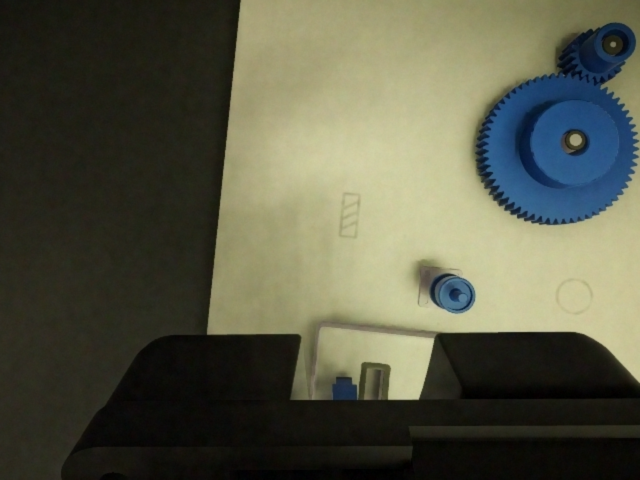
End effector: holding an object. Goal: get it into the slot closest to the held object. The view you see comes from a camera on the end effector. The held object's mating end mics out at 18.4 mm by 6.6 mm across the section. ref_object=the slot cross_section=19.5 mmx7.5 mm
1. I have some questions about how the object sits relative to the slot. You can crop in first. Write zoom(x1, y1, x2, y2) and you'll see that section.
zoom(290, 340, 410, 460)
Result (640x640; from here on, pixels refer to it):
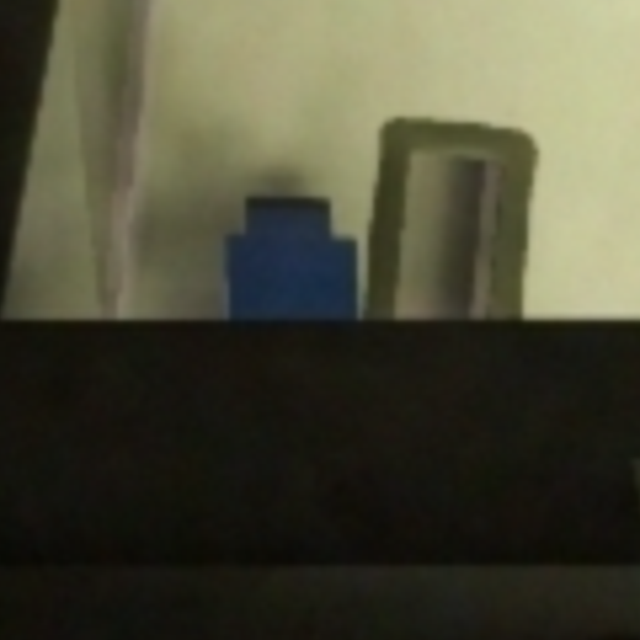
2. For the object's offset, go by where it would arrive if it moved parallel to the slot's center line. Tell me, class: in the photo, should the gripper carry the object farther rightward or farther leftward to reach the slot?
It should carry it farther rightward.
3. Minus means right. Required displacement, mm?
-13 mm
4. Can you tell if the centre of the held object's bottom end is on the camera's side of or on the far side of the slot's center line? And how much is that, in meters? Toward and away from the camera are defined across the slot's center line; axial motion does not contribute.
far side, 0.001 m
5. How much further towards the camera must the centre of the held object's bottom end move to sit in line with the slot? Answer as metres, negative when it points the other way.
0.001
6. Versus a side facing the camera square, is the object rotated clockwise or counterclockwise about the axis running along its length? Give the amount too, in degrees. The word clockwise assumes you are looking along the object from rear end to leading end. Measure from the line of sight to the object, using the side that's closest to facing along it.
clockwise, 4°
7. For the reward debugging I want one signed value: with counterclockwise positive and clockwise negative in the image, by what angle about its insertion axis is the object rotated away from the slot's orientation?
5°
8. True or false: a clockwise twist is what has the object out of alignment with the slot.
False
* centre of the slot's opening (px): [445, 279]
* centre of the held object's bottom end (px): [285, 311]
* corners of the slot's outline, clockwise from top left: [409, 149], [505, 160], [481, 409], [385, 397]
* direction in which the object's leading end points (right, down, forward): [0.03, -0.09, 1.00]
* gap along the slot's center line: 0.001 m
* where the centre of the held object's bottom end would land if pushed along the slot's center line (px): [285, 305]
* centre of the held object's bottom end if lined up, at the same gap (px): [446, 284]
